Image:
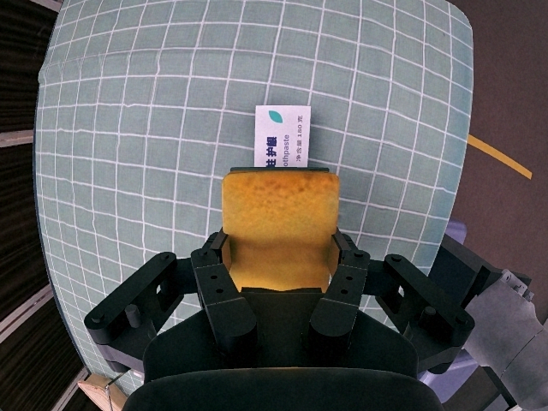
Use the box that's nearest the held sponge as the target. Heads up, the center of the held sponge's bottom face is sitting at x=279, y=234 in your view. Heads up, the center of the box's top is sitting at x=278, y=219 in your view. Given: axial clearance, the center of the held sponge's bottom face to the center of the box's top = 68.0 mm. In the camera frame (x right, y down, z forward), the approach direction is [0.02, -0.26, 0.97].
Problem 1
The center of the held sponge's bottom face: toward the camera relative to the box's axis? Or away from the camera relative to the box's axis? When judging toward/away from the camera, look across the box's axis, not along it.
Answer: toward

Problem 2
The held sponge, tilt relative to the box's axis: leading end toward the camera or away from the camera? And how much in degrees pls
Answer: toward, 3°

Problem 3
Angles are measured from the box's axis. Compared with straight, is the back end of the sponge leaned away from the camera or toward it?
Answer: Away from the camera

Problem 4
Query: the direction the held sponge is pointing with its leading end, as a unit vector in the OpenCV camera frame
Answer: [0.02, -0.30, 0.95]

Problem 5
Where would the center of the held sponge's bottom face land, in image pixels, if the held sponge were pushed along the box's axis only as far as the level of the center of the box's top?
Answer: x=279, y=208

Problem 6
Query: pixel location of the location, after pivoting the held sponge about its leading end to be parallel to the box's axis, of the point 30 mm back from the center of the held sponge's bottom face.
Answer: x=279, y=252
